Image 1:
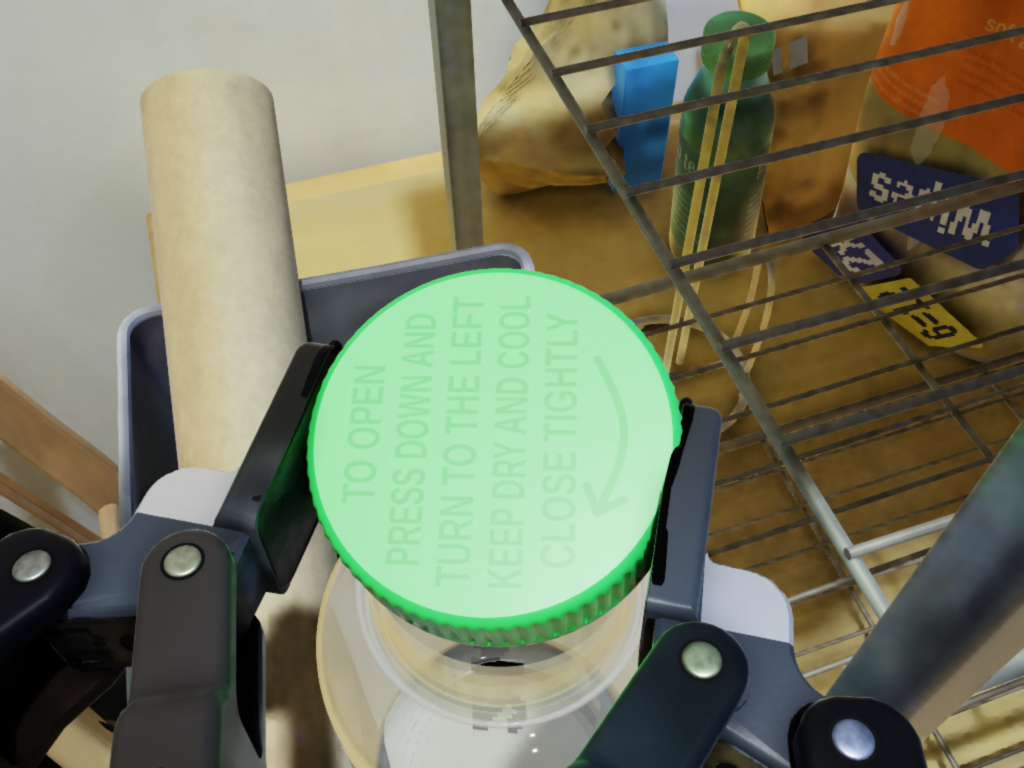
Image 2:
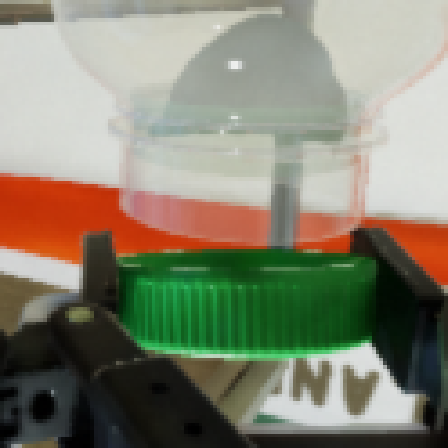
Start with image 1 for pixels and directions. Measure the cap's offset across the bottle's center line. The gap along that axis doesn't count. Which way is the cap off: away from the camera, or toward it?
away
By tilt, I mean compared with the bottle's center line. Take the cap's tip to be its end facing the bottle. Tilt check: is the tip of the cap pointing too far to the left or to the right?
right
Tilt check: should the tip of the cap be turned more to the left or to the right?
left
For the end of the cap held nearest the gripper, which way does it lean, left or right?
left
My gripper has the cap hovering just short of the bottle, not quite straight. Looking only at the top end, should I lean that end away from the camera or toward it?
Away from the camera.
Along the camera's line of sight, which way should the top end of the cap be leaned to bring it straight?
Away from the camera
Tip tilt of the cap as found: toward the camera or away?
As found, the tip is tilted 16° away from the camera.
